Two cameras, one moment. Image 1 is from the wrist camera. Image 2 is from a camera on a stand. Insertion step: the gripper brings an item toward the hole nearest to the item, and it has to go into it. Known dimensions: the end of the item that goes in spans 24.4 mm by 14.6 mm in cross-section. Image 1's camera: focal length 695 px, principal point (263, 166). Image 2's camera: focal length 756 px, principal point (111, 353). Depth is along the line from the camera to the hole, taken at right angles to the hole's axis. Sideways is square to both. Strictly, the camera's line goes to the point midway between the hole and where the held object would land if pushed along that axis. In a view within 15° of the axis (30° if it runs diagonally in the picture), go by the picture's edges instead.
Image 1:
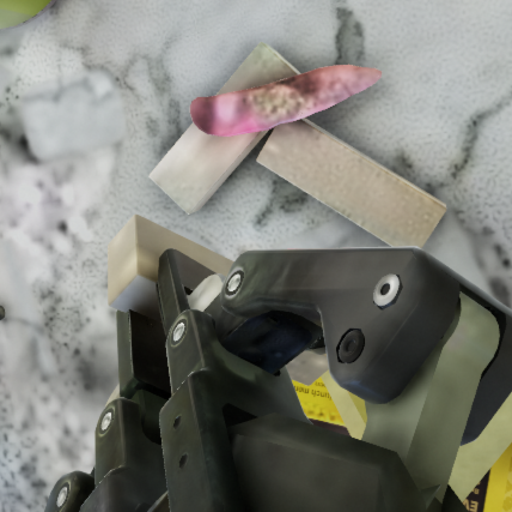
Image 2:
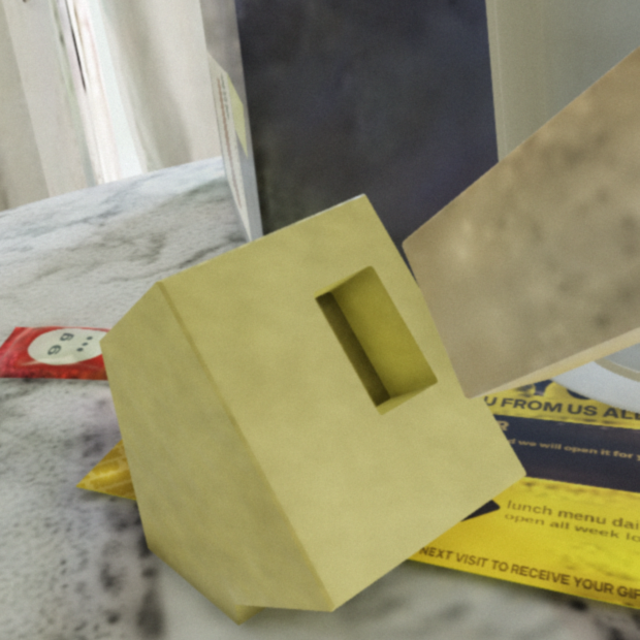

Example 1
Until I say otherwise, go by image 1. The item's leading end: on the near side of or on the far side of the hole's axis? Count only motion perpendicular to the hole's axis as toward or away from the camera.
Near side
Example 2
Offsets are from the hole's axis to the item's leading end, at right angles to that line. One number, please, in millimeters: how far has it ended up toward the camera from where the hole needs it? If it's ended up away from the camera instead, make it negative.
+1.7 mm
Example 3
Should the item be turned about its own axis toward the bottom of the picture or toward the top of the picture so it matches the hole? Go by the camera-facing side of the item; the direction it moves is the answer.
Up
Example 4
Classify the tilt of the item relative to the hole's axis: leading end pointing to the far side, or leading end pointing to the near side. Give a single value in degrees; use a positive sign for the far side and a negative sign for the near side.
5.6
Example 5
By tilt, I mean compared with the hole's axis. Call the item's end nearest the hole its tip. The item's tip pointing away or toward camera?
away
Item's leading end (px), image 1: (315, 344)
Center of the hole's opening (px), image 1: (370, 394)
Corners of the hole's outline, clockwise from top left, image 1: (369, 355), (399, 402), (372, 437), (345, 387)
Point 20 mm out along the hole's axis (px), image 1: (327, 376)
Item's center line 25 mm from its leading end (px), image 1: (258, 318)
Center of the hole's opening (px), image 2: (376, 338)
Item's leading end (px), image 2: (471, 310)
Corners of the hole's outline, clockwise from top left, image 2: (311, 293), (371, 264), (438, 381), (380, 416)
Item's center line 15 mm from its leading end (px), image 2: (549, 265)
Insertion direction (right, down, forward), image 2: [-0.29, 0.27, 0.92]
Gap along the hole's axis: 30.2 mm
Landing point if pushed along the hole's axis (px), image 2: (349, 365)
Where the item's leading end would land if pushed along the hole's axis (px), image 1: (382, 373)
